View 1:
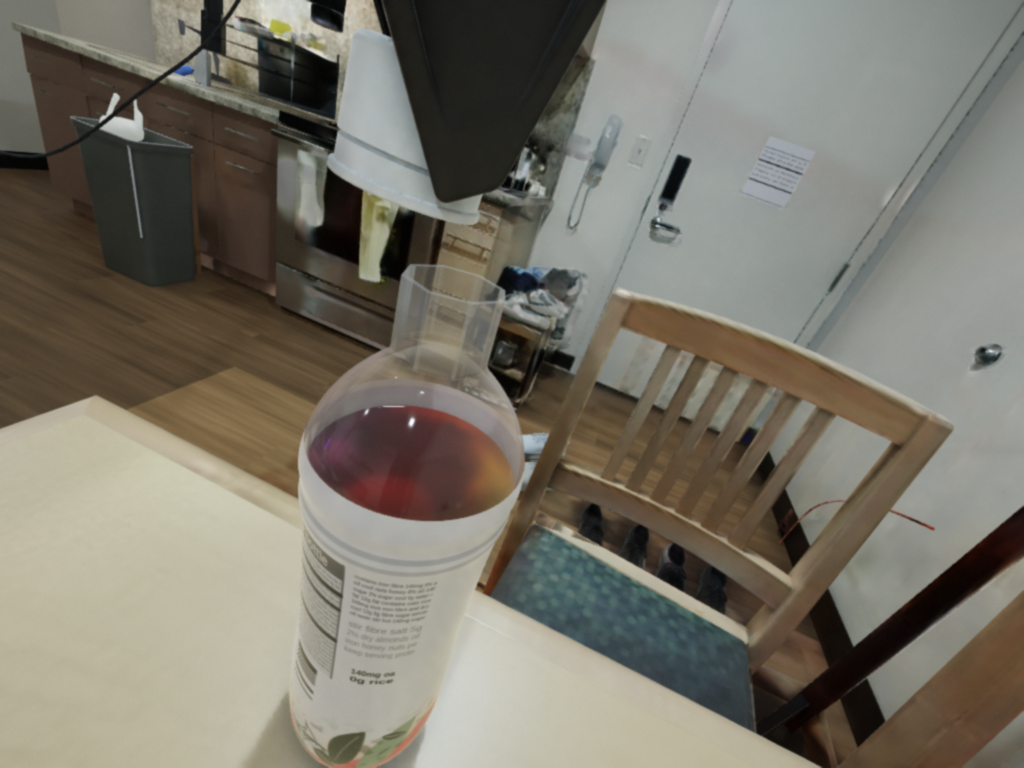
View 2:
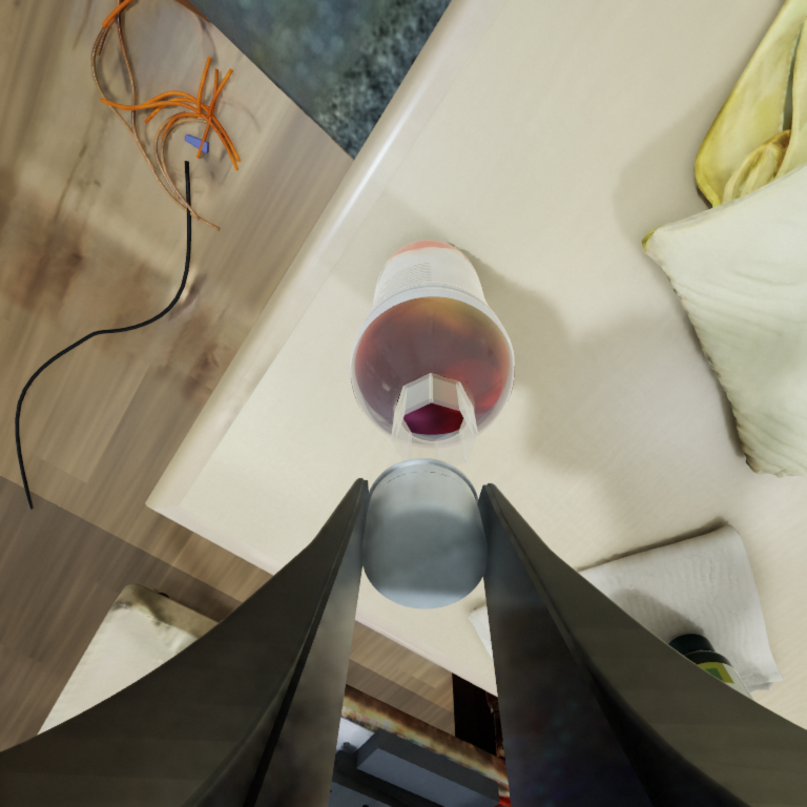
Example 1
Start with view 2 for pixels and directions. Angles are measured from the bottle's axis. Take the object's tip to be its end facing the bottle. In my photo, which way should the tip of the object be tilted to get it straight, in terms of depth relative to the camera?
Toward the camera

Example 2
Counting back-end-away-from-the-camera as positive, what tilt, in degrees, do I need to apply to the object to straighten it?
6 degrees

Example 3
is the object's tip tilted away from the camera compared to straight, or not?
yes

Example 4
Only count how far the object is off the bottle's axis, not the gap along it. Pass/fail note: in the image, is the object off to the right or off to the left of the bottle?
Off to the left

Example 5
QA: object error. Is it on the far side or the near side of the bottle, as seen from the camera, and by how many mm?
Far side, 14.1 mm

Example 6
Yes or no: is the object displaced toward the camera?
No

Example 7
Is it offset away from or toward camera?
Away
